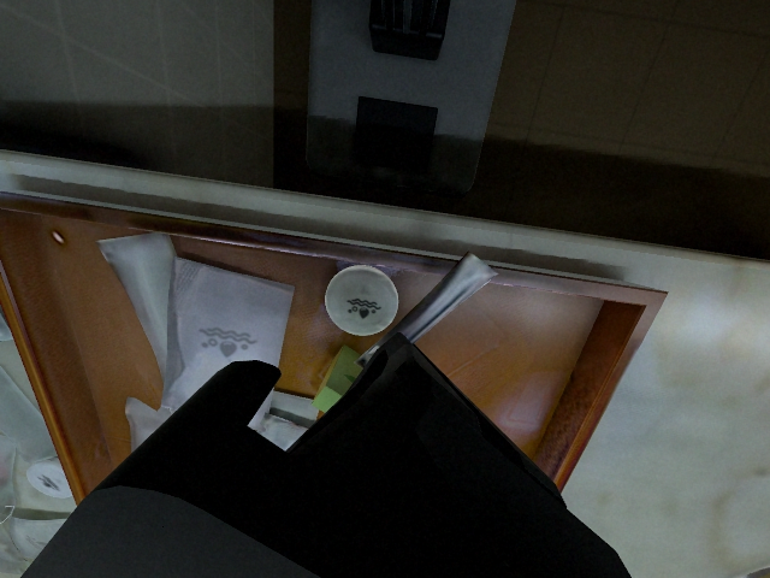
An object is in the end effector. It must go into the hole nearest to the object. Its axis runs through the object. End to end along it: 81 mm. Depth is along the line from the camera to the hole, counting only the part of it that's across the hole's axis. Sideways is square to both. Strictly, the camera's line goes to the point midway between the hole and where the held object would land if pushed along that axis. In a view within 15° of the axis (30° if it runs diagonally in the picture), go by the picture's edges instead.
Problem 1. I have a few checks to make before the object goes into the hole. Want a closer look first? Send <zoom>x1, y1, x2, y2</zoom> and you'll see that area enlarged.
<zoom>260, 220, 450, 410</zoom>
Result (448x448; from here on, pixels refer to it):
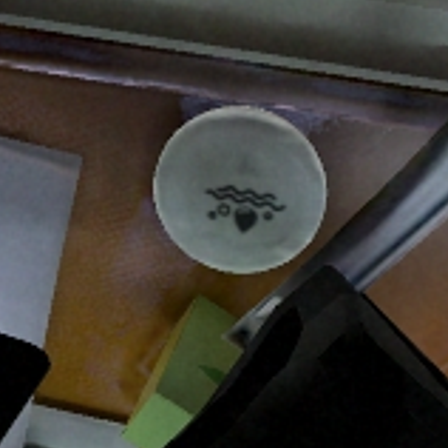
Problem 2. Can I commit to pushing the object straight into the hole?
Not yet. Tilt the object's rear end 7.1 degrees left and 2.5 degrees farther from the camera, pivoting on its leading end. Shift the object 5.2 mm farther from the camera. Then guide it straight in.
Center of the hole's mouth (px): (229, 383)
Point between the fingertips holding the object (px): (323, 296)
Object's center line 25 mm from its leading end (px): (323, 289)
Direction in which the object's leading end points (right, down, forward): [-0.65, 0.68, 0.34]
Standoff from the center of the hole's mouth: 12.2 mm
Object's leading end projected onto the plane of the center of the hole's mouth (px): (220, 394)
